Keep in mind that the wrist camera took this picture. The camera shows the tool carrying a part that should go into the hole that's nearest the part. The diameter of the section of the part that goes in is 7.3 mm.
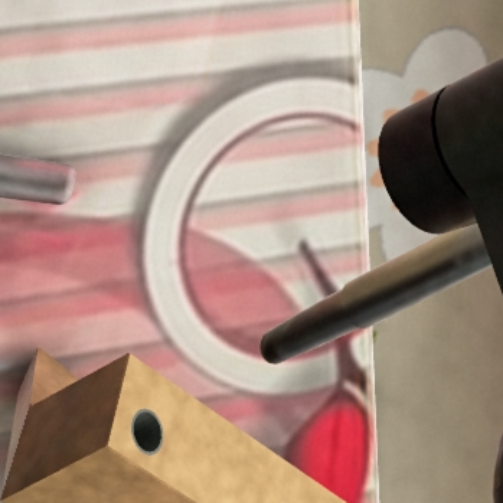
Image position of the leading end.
x=268, y=349
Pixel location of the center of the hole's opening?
x=147, y=431
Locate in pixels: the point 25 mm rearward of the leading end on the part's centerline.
x=355, y=306
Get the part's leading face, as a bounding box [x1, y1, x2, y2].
[256, 333, 280, 366]
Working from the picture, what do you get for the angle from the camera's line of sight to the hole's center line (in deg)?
47.7
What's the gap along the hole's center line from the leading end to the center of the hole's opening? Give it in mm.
34.9 mm
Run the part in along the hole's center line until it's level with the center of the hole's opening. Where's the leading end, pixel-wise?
x=146, y=413
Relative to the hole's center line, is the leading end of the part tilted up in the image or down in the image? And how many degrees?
0.7° up
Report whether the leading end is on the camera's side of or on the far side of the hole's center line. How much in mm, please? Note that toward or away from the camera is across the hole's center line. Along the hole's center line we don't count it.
1.4 mm to the far side
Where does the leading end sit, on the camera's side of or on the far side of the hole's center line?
Far side
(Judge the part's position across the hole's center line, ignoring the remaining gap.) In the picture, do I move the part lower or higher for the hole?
Move it lower in the picture.
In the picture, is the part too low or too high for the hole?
It's too high in the picture.
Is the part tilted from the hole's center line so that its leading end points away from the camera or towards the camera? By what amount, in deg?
6.5° away
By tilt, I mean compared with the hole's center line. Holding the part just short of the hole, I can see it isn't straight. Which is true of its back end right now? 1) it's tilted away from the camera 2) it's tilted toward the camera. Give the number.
2
